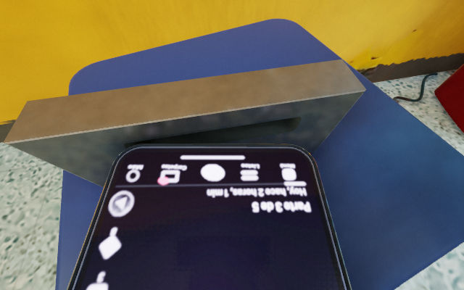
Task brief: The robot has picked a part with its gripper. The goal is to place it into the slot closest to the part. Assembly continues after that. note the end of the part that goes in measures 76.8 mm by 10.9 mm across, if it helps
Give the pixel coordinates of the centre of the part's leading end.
[217, 148]

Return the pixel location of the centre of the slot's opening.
[216, 137]

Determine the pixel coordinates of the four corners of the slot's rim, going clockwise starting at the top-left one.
[121, 144], [303, 116], [295, 131], [135, 156]

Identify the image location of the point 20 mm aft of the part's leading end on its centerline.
[216, 196]

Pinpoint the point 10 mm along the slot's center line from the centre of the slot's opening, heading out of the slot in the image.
[219, 156]

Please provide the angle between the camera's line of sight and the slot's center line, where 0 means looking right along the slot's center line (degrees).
56

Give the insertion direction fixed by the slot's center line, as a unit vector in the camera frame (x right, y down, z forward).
[-0.17, -0.85, 0.50]

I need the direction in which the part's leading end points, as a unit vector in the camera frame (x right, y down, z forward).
[-0.01, -0.87, 0.50]

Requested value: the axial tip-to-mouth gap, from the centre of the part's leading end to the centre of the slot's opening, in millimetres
7

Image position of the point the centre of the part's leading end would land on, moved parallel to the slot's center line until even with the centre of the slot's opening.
[215, 134]

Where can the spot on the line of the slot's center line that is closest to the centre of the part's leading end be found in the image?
[218, 150]

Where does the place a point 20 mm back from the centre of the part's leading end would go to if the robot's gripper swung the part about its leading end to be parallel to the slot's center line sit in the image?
[224, 195]

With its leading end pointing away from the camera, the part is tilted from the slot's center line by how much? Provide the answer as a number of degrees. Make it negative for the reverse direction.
-1

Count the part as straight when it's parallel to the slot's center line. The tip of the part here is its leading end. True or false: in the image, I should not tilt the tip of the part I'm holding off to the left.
False

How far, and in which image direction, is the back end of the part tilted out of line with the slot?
9° to the left

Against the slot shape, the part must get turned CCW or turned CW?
CCW

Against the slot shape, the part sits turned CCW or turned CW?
CW

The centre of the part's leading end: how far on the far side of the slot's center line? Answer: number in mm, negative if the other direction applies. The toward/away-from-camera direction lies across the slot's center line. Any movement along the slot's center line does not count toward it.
-2

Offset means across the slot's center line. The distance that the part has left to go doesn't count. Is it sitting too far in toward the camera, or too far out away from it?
Too far in toward the camera
